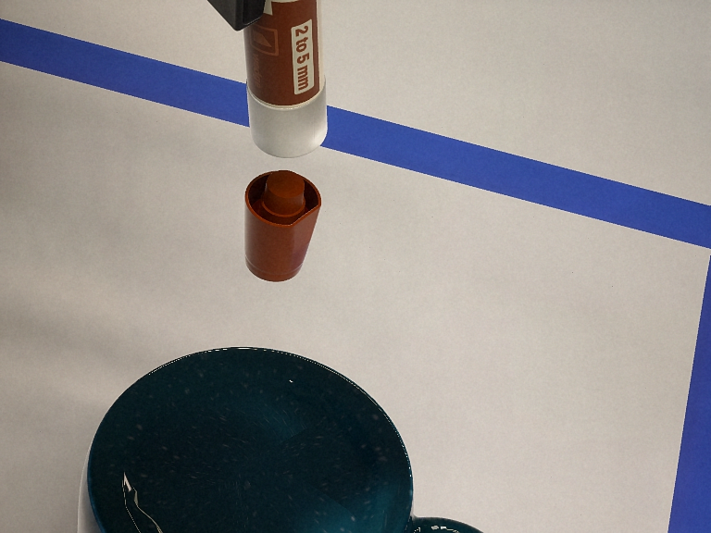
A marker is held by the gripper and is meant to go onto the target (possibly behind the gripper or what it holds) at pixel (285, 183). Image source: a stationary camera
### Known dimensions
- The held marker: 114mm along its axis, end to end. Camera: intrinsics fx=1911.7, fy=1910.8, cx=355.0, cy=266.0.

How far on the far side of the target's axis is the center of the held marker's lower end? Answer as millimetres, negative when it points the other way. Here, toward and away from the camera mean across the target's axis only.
-2

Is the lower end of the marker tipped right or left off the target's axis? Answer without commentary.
Right

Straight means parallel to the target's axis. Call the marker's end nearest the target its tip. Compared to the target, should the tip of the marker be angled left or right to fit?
Left.

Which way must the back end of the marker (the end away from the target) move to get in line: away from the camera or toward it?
Away from the camera

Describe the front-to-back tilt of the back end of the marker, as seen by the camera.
Leaning toward the camera

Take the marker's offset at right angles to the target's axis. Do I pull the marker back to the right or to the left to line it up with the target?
right

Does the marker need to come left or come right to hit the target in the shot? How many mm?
Right, 1 mm

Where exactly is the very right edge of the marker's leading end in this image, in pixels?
(327, 132)

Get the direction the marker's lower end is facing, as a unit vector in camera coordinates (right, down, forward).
[0.01, 0.62, 0.78]

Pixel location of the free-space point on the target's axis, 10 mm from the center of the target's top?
(290, 154)

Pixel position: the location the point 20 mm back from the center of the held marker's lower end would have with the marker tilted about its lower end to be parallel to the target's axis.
(298, 66)

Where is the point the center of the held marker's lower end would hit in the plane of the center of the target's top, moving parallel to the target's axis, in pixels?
(279, 189)
